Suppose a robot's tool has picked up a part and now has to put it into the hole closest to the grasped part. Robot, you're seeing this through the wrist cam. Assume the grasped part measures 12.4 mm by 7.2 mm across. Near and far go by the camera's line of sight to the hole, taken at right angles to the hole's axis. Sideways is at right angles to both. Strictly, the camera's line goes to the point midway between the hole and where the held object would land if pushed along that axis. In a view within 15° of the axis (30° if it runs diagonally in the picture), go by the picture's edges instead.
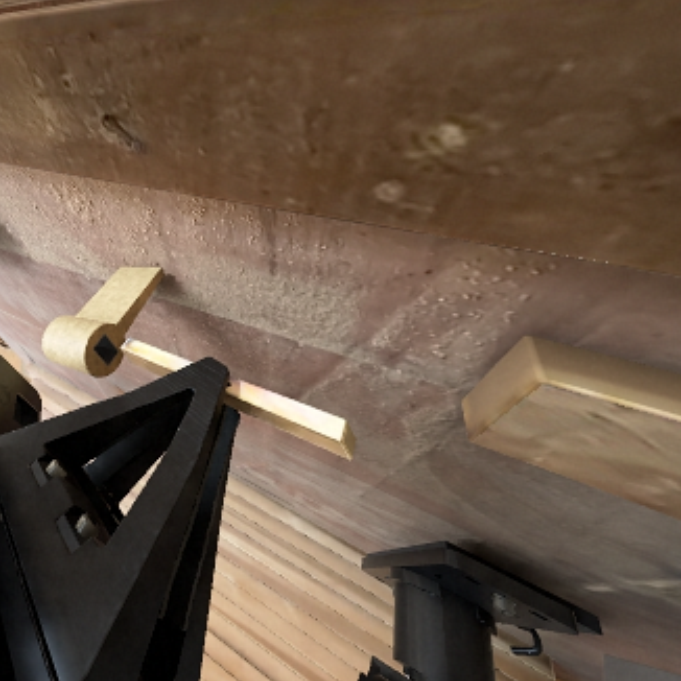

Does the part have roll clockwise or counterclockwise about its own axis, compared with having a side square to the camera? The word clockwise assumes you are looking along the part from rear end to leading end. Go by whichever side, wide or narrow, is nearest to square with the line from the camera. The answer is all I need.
Clockwise
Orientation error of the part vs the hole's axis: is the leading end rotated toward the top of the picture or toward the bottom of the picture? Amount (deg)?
Up, 6°
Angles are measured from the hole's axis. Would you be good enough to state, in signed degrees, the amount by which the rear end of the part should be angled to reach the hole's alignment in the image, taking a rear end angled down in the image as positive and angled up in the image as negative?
-6°
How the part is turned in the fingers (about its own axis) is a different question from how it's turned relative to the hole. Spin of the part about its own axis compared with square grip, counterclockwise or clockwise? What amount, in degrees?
Can't tell exactly from this view: probably between 6° clockwise and 22° counterclockwise. I'd look again from closer, or from another side.
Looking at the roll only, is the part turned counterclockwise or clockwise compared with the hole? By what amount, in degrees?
Hard to tell from this view: somewhere between 19° clockwise and 10° counterclockwise. I'd look again from closer, or from another side.
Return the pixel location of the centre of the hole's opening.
(106, 350)
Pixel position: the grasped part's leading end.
(128, 349)
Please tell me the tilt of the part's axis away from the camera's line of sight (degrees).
46°
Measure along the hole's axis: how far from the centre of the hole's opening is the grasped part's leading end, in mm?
14 mm
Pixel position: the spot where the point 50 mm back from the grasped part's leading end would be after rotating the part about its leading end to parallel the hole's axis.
(214, 371)
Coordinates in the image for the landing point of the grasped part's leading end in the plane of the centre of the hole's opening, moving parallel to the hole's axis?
(110, 345)
